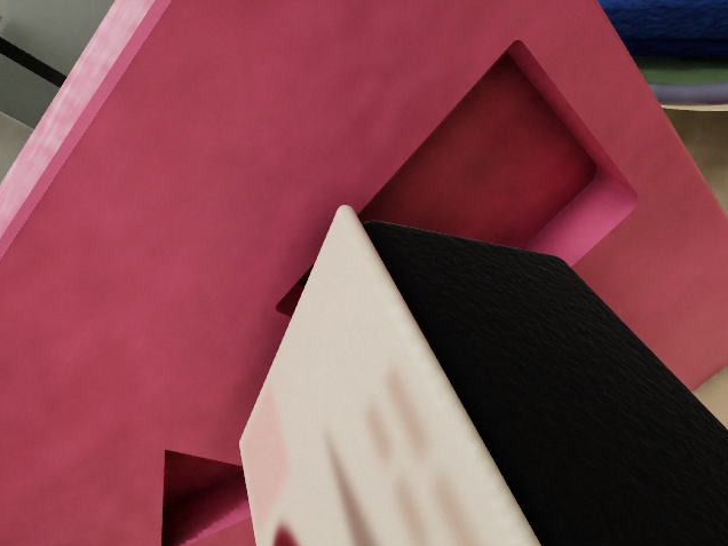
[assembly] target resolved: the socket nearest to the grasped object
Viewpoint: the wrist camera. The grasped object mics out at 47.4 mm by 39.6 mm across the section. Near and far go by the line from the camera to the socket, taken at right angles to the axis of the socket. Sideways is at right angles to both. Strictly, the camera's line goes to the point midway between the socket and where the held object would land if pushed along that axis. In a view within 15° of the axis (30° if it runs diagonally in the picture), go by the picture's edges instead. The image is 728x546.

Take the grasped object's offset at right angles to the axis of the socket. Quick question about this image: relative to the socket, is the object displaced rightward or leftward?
It's displaced leftward.
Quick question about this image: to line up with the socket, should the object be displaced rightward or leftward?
It should be displaced rightward.
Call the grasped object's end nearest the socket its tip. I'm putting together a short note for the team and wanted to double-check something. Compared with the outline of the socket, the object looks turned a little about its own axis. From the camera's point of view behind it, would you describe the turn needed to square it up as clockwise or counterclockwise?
Clockwise
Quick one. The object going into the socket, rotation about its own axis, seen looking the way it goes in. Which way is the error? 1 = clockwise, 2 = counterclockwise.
2
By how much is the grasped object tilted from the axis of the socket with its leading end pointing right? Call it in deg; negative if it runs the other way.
1
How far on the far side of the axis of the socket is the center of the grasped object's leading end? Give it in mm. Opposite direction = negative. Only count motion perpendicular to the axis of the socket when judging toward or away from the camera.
2
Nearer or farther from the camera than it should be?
farther
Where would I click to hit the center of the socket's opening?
(470, 250)
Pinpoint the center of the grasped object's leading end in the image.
(393, 347)
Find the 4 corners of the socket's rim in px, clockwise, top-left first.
(517, 36), (644, 200), (441, 385), (272, 309)
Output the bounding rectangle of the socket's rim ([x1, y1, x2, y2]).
[272, 36, 644, 385]
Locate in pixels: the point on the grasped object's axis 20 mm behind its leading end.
(445, 452)
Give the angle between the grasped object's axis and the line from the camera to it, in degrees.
51
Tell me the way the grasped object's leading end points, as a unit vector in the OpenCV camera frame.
[-0.31, -0.61, 0.73]
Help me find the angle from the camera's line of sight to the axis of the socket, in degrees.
47
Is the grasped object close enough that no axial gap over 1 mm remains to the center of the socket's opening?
no
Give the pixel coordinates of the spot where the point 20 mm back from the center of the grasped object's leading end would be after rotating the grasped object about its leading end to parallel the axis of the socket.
(446, 450)
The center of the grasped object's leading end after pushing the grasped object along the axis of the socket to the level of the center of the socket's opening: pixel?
(378, 317)
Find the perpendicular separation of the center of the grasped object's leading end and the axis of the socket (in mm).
19
